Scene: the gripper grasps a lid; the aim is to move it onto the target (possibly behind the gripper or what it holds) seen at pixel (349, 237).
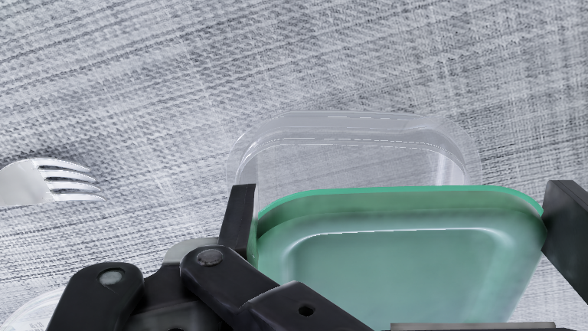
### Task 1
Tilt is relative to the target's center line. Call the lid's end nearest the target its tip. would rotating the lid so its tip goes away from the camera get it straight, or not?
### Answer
yes
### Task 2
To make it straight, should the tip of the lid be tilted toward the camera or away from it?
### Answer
The tip should be tilted 12° away from the camera.
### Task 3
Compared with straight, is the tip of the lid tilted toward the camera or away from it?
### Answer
The tip is tilted 12° toward the camera.
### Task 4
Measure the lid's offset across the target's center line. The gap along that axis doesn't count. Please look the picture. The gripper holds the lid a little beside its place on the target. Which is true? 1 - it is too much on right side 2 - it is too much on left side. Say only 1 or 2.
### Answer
1
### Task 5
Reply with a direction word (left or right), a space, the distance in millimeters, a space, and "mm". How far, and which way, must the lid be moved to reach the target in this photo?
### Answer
left 12.9 mm
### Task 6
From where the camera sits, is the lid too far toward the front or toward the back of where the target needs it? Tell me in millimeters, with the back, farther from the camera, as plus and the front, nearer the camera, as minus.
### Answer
-0.9 mm
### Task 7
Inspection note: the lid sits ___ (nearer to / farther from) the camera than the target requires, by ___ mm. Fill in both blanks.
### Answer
Nearer to, 0.9 mm
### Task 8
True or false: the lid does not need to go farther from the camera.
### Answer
False
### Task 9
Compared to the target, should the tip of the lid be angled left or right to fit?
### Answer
Right.
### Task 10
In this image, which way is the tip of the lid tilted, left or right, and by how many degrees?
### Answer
Left, 6 degrees
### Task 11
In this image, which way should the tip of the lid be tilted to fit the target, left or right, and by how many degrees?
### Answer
Right, 6 degrees
